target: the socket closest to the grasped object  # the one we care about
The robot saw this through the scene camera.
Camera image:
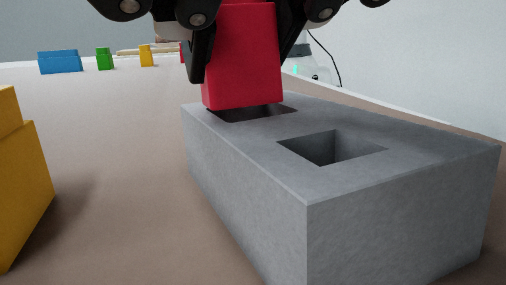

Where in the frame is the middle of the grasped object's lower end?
x=240, y=103
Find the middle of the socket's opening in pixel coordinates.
x=249, y=109
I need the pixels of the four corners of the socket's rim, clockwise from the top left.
x=204, y=108, x=266, y=98, x=301, y=111, x=228, y=123
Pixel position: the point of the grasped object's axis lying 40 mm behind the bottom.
x=230, y=6
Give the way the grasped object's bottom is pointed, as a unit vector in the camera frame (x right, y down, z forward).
[0.09, 0.97, 0.23]
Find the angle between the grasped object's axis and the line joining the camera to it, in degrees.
83.7°
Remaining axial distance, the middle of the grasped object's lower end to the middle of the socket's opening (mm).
3.4 mm
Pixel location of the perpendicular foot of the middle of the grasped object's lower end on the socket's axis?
x=249, y=102
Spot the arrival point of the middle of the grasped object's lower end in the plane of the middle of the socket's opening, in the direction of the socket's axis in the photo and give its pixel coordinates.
x=241, y=110
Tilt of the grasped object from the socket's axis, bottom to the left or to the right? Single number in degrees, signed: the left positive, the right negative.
-2.0
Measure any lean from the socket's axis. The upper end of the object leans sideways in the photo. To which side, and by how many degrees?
Left, 2.0°
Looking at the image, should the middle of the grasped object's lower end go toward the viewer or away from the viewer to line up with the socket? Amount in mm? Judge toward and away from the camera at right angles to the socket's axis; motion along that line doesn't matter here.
Away, 1.0 mm
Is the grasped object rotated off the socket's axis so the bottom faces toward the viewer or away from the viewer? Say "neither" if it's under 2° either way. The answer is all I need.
Toward
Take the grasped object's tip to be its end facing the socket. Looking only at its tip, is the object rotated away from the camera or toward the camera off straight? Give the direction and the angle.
Toward the camera, 5.4°
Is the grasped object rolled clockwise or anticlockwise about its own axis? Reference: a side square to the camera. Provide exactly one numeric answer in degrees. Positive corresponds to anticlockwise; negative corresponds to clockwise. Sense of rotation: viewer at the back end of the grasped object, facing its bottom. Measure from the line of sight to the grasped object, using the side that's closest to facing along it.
13.1
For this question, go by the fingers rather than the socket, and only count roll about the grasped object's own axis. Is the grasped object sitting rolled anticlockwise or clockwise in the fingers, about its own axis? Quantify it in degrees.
Clockwise, 4.3°
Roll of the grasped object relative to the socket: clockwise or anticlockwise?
Clockwise
